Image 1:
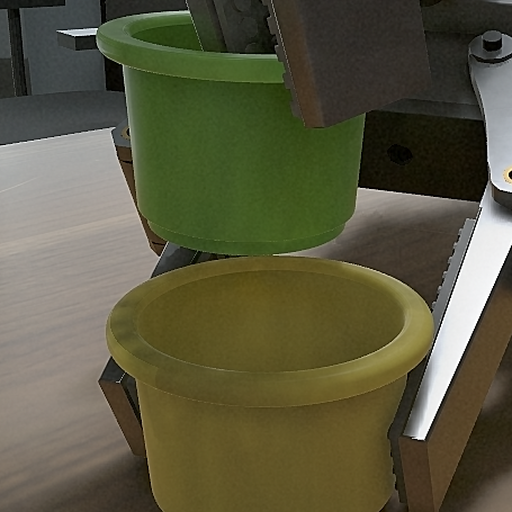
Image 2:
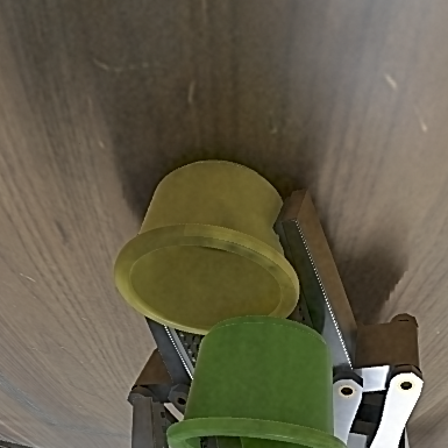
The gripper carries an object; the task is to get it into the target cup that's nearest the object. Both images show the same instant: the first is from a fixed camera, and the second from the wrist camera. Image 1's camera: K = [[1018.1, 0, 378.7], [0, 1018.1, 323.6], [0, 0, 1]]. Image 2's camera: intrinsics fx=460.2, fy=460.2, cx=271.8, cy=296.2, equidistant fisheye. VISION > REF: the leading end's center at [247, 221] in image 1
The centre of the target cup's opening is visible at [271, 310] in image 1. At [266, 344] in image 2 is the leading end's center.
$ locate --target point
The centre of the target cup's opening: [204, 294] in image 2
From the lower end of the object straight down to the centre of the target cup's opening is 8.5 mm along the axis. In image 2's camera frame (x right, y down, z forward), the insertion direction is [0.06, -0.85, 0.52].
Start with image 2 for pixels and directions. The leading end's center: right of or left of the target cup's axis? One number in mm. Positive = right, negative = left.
20
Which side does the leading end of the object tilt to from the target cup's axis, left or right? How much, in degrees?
right, 1°
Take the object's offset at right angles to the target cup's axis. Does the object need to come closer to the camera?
Yes.
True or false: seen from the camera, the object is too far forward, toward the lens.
False
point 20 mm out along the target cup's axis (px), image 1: [270, 196]
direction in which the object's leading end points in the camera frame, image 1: [-0.06, 0.91, 0.42]
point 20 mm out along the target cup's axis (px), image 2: [194, 357]
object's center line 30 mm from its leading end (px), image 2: [257, 440]
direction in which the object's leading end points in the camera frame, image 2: [0.09, -0.85, 0.52]
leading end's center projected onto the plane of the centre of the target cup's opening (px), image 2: [268, 319]
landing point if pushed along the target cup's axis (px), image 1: [248, 263]
